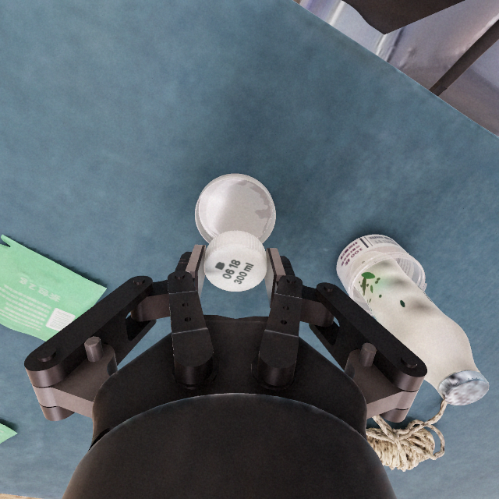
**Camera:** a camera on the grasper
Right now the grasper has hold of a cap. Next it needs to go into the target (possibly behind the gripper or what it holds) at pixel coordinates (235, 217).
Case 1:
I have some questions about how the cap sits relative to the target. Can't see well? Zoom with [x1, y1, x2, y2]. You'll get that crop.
[150, 140, 330, 320]
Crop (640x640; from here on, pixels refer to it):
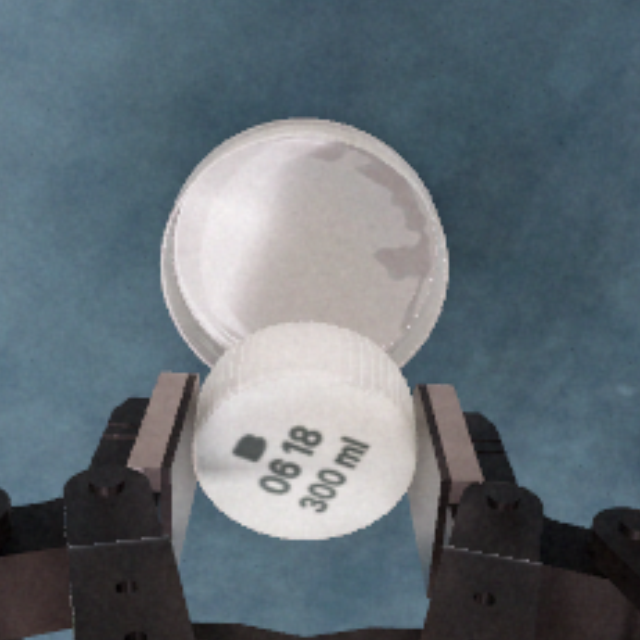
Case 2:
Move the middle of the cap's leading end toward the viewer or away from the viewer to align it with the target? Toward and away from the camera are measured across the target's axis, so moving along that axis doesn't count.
toward
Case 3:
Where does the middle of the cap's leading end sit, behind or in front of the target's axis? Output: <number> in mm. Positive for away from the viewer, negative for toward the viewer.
15.4
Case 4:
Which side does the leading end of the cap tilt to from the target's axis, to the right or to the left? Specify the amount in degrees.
1° right
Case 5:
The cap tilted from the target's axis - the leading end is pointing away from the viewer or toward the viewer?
toward
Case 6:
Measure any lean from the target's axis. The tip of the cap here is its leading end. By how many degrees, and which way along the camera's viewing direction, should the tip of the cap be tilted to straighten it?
9° away from the camera
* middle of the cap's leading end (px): x=306, y=404
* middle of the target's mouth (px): x=305, y=276
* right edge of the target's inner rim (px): x=444, y=279
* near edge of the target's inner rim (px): x=307, y=135
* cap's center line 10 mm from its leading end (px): x=305, y=438
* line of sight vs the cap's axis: 39°
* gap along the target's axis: 26.7 mm
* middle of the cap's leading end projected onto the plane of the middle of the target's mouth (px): x=307, y=342
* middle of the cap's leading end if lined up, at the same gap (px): x=304, y=331
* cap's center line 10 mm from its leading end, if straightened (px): x=306, y=431
